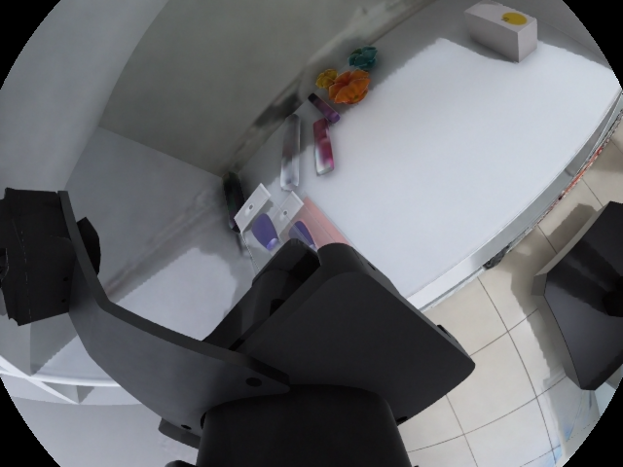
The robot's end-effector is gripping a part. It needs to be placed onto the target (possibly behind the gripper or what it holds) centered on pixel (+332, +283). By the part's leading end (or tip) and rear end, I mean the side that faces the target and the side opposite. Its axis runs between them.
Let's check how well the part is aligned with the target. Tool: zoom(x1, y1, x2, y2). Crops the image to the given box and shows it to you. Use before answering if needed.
zoom(170, 110, 480, 420)
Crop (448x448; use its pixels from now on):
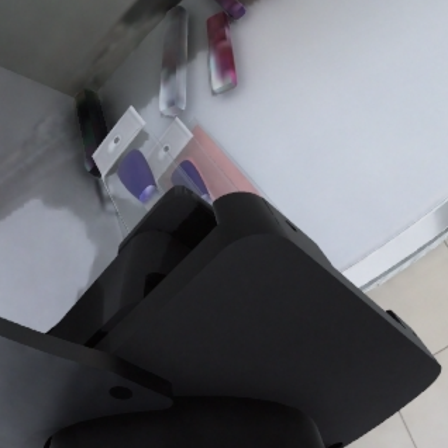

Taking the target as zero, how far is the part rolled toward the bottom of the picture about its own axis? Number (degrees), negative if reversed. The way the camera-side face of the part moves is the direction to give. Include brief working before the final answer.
Across its leading end, its midline runs from (151, 262) to (209, 198)
Matched to the target, that would run from (150, 261) to (210, 200)
So it's rolled about 3° toward the top of the picture
Answer: -3

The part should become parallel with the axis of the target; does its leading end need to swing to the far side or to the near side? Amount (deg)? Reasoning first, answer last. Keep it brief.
Leading end at (179, 232)
10 mm back along its center line: (165, 228)
If it were straight, that would be at (165, 230)
The difference has a component of 0.4 px to the near side
At about 1.59 px/mm, that's 0.4 / 1.59 = 0.3 mm
Its rear end leans asin(0.3 / 10) = 2° that way, so its leading end points to the far side
Answer: 2° to the near side

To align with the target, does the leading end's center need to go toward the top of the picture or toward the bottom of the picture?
down

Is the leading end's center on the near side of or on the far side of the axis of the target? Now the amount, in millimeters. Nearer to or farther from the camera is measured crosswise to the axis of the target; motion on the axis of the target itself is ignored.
9.0 mm to the far side

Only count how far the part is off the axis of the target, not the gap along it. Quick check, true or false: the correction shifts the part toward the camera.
True

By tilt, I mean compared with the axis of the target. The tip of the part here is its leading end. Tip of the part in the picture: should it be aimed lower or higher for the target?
higher

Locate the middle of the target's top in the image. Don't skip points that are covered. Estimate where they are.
(234, 250)

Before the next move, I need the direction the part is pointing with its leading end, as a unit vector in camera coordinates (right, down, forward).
[0.56, 0.31, 0.77]

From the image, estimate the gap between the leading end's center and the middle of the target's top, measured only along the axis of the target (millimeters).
36.9

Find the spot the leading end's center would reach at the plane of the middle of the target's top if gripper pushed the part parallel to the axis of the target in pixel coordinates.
(222, 238)
